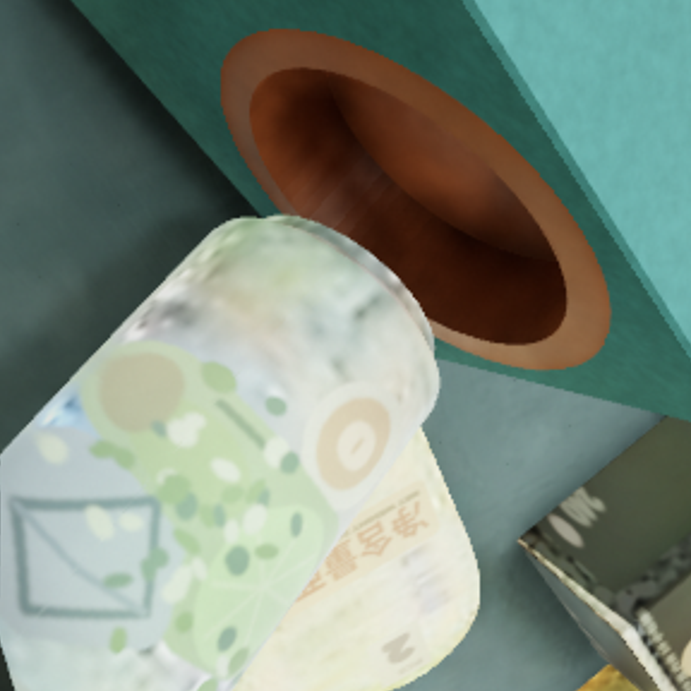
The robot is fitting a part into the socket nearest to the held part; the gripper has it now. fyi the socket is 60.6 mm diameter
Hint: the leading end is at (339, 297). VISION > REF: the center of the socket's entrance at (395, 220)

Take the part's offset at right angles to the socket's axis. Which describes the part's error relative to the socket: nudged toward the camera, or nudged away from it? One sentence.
It's nudged away from the camera.
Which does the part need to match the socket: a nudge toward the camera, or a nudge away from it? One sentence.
It needs a nudge toward the camera.
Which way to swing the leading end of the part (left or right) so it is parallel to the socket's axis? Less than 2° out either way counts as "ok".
ok
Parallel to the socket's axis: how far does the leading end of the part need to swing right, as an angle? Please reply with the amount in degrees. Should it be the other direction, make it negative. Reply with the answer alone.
0
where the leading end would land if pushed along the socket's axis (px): (356, 277)
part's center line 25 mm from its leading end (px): (264, 390)
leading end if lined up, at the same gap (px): (375, 244)
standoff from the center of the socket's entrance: 5.4 mm
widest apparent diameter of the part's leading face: 225 px
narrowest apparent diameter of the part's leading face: 103 px
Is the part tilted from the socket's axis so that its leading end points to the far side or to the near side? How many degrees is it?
far side, 9°
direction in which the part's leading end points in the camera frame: [0.61, -0.71, 0.35]
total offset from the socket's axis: 33.2 mm
